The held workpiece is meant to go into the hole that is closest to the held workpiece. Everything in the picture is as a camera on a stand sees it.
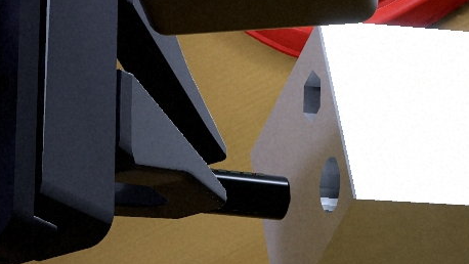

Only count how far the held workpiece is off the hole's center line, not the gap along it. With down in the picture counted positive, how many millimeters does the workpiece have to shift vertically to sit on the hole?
-3.8 mm
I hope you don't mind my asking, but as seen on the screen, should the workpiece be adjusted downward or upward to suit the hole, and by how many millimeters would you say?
Upward, 3.8 mm
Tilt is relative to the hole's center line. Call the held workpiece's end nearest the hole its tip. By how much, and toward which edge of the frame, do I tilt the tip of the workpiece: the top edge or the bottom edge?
2° toward the top edge
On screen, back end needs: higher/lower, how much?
Lower, 2°
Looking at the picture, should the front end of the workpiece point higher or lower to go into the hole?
higher
